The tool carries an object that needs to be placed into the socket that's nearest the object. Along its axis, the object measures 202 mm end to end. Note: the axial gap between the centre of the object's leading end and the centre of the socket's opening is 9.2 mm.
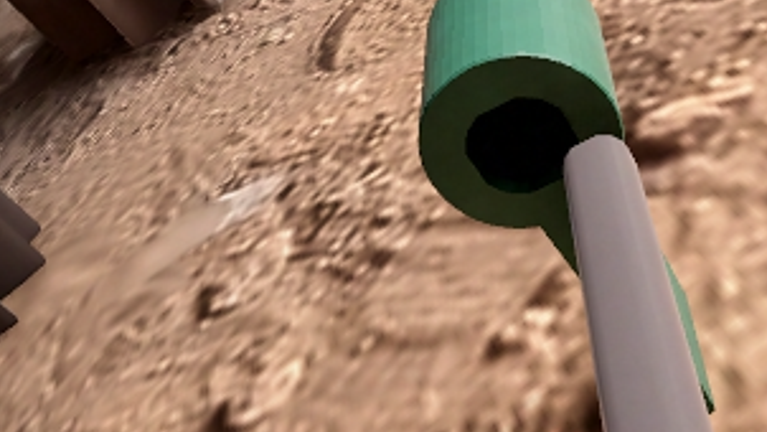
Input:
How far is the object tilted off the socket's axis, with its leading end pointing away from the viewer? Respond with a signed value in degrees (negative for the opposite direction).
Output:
5
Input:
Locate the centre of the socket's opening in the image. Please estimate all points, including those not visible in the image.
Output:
x=522, y=147
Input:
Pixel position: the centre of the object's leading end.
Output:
x=599, y=168
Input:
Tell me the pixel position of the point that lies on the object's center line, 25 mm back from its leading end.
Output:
x=622, y=270
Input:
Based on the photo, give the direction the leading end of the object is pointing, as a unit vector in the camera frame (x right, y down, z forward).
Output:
[-0.15, -0.53, 0.84]
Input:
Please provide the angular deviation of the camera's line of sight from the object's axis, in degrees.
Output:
29
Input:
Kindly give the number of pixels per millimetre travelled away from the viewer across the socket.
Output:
6.0
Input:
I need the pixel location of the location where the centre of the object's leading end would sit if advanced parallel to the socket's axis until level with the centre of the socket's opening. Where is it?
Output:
x=593, y=132
